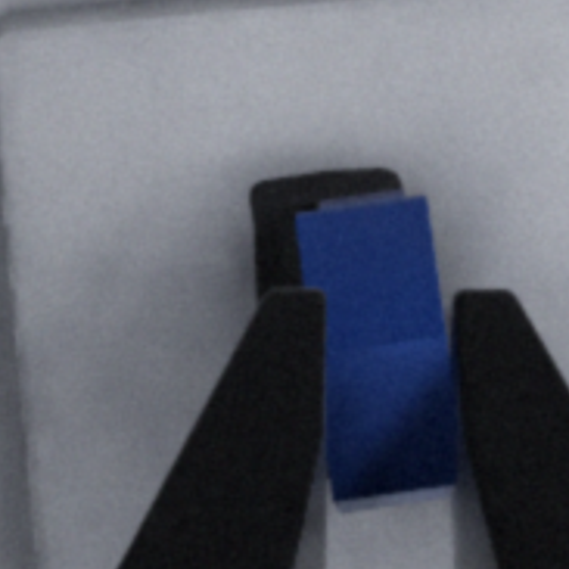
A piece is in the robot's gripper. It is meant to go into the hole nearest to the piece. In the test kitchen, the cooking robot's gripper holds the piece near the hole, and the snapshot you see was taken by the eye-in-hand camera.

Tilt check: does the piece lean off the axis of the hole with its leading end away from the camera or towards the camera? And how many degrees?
Away, 1.7°
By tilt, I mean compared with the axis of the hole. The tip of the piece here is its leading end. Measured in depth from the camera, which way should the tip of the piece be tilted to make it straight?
Toward the camera
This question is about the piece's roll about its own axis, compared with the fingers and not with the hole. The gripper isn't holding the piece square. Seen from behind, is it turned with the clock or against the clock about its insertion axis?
It's turned against the clock.
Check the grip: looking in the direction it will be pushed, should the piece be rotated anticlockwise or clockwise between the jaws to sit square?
It should be rotated clockwise between the jaws.
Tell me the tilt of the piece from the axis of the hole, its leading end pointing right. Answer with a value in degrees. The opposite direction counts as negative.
+2.7
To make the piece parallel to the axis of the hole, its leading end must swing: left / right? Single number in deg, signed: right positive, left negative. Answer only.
-2.7
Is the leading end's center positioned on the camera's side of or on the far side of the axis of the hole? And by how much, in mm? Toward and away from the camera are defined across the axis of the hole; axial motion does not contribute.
Camera's side, 1.4 mm
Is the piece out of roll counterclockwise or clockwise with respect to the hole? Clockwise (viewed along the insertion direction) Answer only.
Counterclockwise
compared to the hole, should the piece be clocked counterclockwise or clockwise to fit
clockwise
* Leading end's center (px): [379, 314]
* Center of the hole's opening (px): [336, 324]
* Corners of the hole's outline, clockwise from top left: [277, 205], [374, 196], [395, 442], [299, 452]
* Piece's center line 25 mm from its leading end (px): [388, 411]
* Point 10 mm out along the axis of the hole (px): [344, 362]
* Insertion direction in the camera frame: [-0.06, -0.06, 1.00]
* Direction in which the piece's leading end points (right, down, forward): [0.00, -0.04, 1.00]
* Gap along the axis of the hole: 5.0 mm
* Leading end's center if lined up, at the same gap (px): [340, 342]
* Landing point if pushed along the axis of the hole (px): [375, 296]
